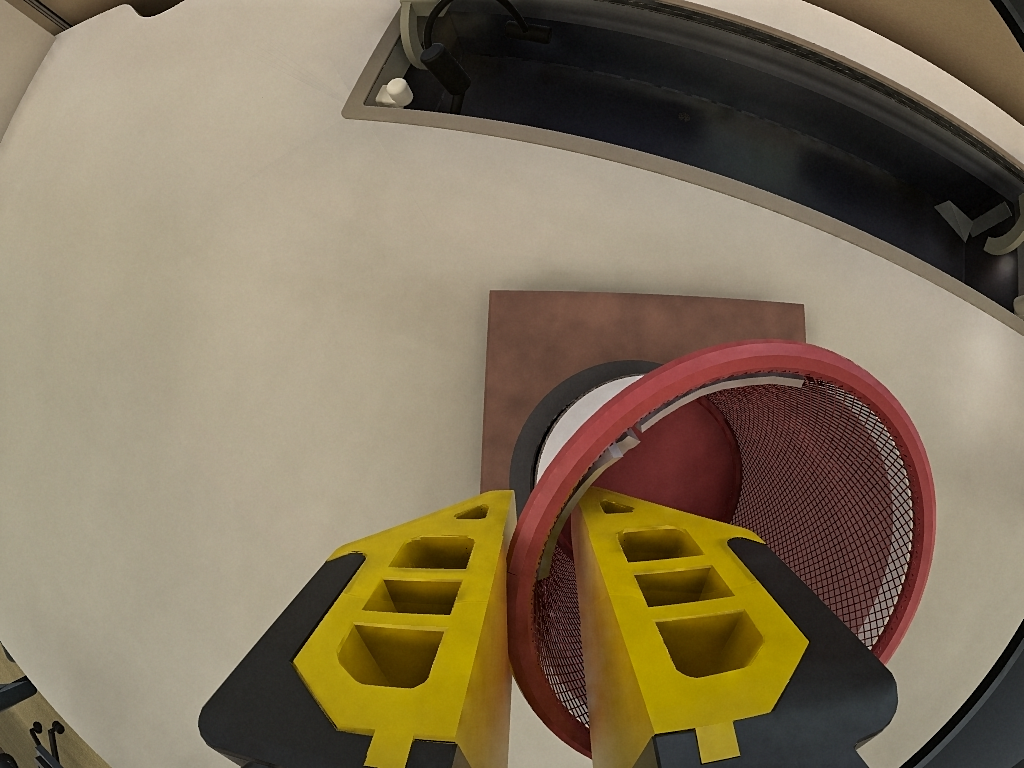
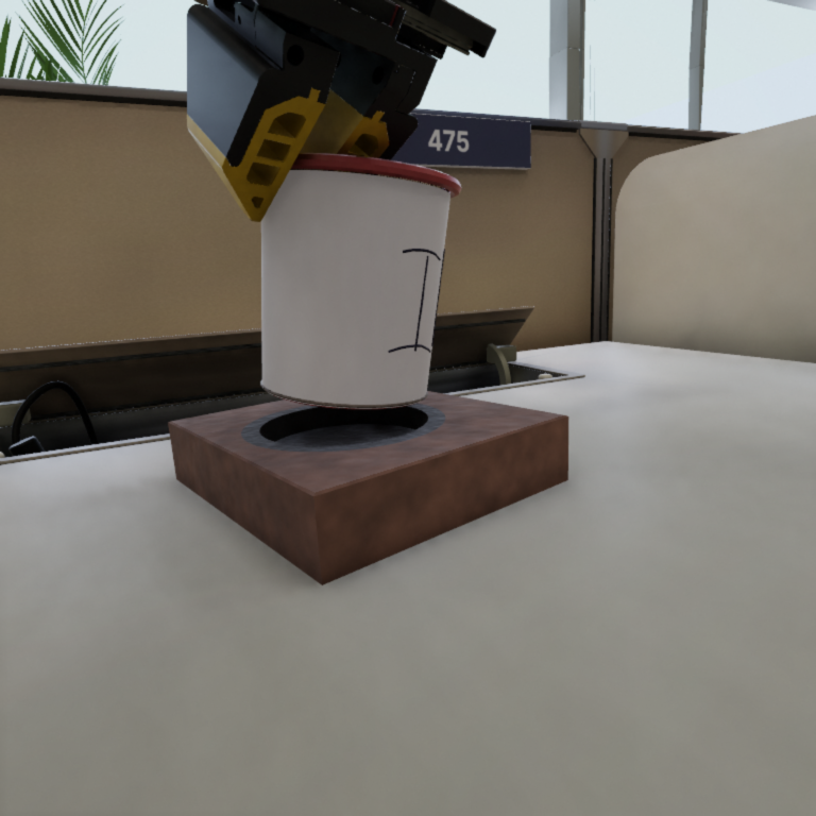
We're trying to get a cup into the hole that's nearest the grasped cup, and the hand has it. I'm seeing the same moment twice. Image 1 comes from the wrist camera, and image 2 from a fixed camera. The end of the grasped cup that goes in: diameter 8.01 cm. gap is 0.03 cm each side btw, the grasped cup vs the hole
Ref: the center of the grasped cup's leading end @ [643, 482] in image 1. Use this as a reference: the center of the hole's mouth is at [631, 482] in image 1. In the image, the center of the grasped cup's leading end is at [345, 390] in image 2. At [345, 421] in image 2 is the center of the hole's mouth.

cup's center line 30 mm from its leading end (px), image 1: [664, 504]
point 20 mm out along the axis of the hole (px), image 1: [637, 489]
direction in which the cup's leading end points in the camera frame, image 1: [0.04, -0.03, 1.00]
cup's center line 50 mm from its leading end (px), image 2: [351, 285]
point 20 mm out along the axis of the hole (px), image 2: [341, 381]
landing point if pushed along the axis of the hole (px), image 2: [347, 419]
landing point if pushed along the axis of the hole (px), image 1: [638, 478]
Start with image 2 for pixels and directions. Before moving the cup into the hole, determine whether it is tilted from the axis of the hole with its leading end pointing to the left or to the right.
left
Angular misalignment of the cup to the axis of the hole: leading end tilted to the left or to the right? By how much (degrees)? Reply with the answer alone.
left, 8°
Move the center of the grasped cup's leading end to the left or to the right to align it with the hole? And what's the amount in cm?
left, 0.1 cm
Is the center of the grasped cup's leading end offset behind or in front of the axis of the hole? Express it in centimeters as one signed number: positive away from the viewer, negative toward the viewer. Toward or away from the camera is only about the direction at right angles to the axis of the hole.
0.3
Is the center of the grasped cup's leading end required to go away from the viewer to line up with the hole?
no
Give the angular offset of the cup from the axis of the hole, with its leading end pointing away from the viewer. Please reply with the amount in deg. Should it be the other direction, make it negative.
2
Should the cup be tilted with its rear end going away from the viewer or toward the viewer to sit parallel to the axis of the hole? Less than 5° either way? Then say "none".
none
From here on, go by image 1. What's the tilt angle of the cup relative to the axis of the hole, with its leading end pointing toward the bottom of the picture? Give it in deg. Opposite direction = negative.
-6
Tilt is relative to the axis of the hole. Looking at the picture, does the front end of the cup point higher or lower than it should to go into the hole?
higher
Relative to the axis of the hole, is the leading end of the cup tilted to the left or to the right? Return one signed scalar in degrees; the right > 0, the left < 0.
-5
